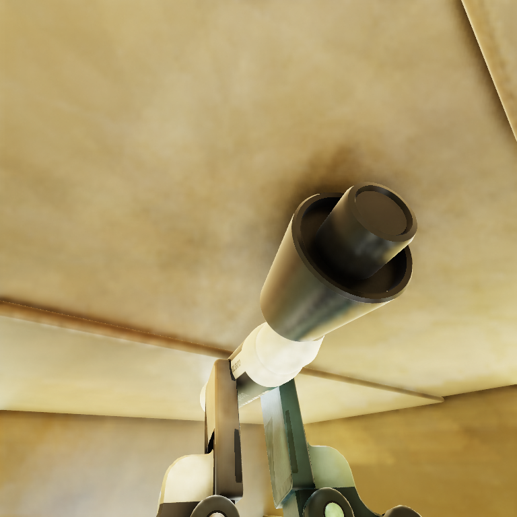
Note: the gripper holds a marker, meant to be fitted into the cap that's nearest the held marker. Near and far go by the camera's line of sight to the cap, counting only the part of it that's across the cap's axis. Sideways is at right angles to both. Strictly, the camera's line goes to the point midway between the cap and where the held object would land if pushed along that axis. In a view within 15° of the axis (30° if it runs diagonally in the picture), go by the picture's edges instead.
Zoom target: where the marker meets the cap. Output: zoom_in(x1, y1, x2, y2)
zoom_in(260, 220, 460, 420)
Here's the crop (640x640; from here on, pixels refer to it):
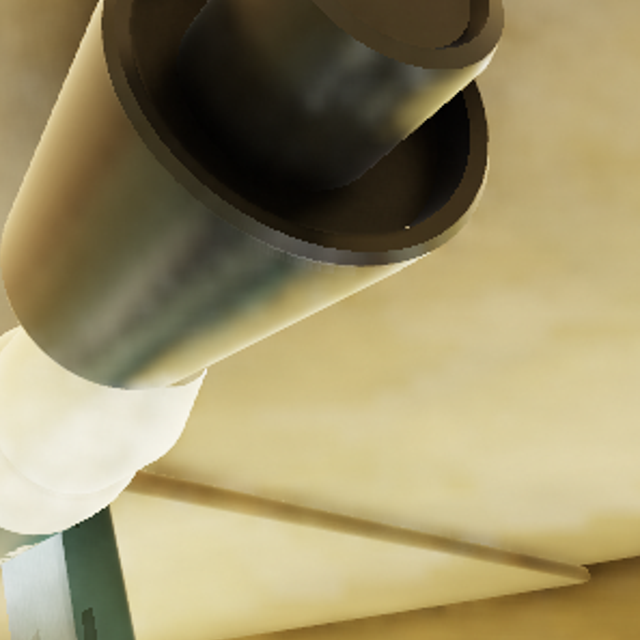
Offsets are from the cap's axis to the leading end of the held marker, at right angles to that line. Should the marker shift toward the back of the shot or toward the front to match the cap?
Toward the front
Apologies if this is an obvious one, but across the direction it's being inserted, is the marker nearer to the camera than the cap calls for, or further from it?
further
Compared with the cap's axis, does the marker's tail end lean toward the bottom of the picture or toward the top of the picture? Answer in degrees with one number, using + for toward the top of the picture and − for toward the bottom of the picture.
1
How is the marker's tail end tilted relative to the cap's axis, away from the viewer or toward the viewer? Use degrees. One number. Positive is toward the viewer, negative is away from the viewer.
1
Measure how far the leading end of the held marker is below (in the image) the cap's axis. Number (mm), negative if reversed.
5
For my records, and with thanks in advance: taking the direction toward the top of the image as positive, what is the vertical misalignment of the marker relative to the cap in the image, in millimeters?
-5 mm
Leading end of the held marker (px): (161, 330)
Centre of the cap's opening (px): (114, 273)
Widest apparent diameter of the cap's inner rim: 232 px
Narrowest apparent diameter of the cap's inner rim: 192 px
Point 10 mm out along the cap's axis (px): (63, 328)
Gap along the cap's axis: 6 mm
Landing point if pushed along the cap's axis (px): (199, 297)
